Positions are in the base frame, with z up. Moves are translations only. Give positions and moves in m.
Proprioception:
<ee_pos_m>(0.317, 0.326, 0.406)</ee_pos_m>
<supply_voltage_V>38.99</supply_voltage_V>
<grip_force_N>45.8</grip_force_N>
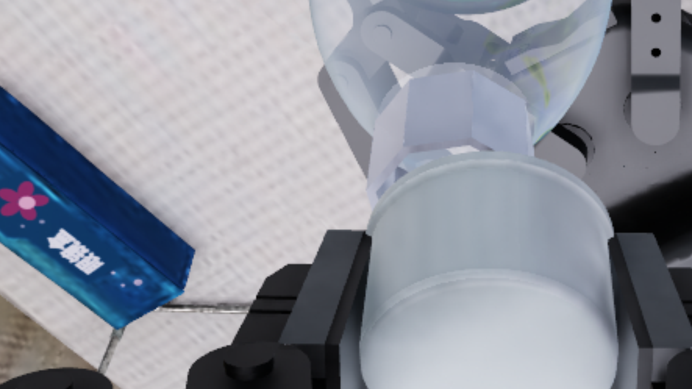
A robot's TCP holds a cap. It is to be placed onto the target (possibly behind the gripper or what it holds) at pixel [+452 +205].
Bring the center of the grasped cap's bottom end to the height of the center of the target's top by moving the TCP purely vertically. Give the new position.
(0.317, 0.326, 0.388)
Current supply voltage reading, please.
38.99 V
